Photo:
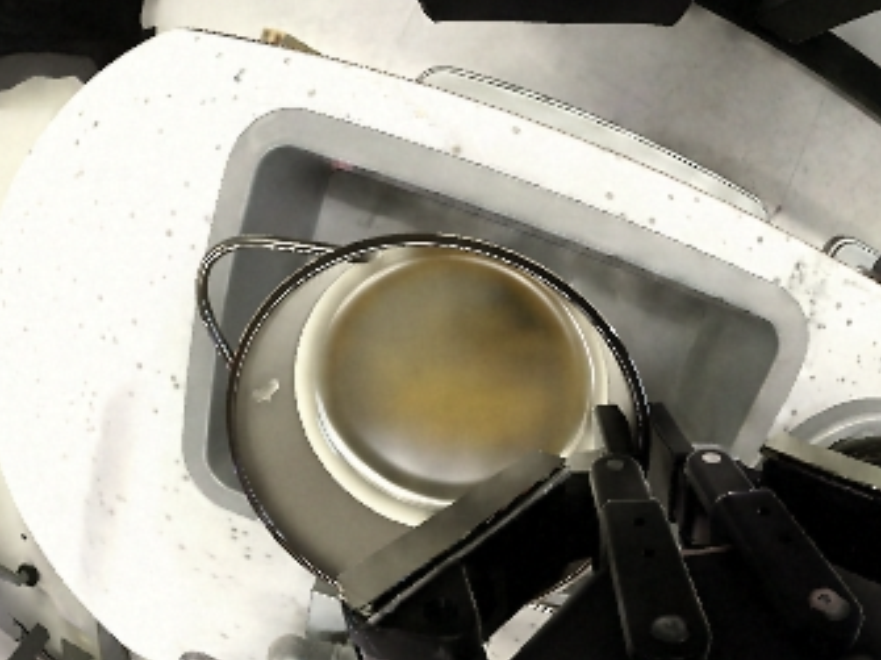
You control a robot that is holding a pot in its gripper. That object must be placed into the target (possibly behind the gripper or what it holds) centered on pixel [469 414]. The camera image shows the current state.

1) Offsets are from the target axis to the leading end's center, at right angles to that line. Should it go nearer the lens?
No
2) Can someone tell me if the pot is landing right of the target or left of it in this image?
It's landing left of it.
